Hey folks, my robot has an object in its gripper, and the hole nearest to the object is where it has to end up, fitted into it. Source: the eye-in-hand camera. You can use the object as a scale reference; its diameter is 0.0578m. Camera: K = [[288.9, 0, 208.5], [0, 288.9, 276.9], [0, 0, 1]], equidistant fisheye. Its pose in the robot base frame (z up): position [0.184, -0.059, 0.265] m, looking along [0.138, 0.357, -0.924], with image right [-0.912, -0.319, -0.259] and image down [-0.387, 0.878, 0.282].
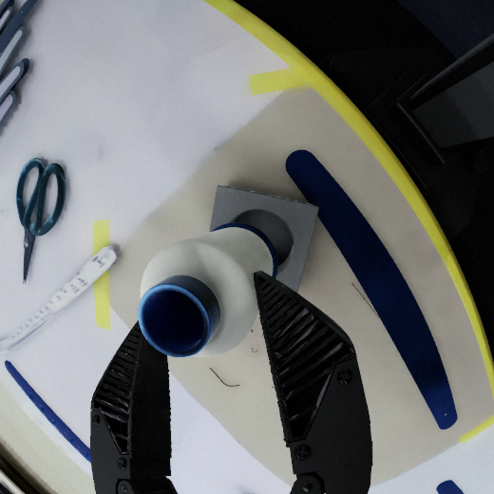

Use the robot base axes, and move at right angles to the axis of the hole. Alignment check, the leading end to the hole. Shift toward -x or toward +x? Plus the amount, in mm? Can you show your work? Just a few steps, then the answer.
Move to the right ≈ 10.7 mm, along [-0.94, -0.33, 0.00]
Move toward the bottom of the picture ≈ -7.3 mm, along [-0.33, 0.94, 0.00]
x: 10.7 × -0.94 + -7.3 × -0.33 = -7.6 mm
=> 7.6 mm -x
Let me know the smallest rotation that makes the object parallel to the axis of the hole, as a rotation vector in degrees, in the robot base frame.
[-2, -3, 0]
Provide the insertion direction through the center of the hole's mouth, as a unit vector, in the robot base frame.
[0.00, 0.00, -1.00]
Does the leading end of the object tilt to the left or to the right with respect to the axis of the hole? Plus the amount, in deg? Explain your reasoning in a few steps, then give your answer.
Leading end at (237, 263)
50 mm back along its center line: (218, 280)
If it were straight, that would be at (221, 285)
The difference has a component of 3.6 px to the left
At about 1.8 px/mm, that's 3.6 / 1.8 = 2.0 mm
Its tail end leans asin(2.0 / 50) = 2° that way, so its leading end points to the right
=> 2° right
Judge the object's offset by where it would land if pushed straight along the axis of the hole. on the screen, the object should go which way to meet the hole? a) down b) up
b
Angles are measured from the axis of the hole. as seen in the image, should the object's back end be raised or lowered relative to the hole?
it should be lowered.
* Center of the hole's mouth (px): (257, 245)
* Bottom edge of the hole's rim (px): (255, 280)
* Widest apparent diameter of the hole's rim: 72 px
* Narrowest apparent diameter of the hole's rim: 70 px
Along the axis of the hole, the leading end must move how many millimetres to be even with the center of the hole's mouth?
Can't tell exactly when looking along the axis: probably 23 to 47 mm. A look from the side would settle it.
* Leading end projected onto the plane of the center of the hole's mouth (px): (244, 253)
